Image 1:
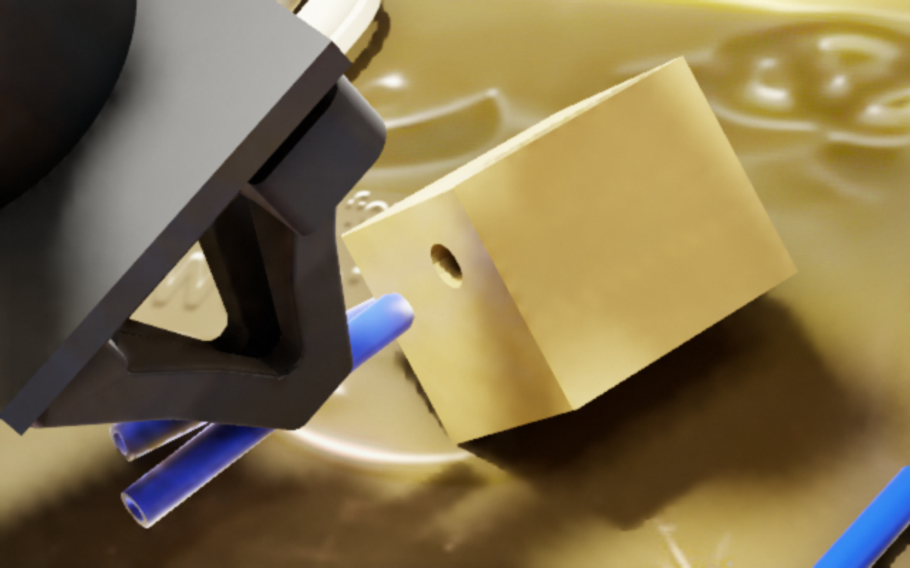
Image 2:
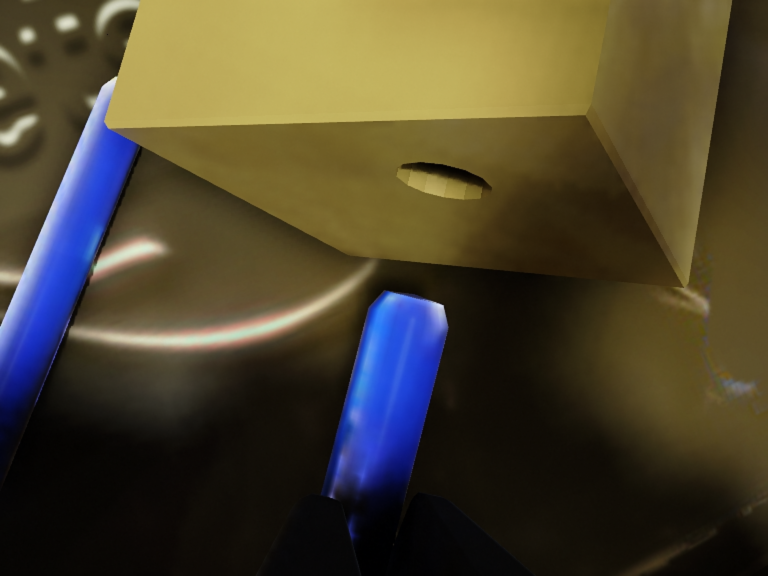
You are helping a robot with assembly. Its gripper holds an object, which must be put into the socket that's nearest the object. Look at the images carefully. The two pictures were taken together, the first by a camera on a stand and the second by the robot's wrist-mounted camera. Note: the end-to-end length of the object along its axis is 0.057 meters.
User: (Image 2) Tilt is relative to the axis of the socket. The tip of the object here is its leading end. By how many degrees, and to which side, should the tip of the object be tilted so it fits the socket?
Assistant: 2° to the left

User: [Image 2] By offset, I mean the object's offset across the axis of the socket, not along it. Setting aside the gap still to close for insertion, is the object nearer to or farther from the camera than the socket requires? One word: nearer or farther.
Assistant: farther

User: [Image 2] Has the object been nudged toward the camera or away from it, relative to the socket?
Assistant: Away from it

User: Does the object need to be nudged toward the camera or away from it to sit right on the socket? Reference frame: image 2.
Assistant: Toward it

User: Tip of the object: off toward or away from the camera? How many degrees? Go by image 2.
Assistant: Toward, 9°

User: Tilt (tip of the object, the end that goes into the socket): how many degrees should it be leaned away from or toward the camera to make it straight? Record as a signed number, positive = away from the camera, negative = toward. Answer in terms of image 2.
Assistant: 9°

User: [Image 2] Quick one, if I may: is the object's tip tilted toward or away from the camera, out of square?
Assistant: Toward
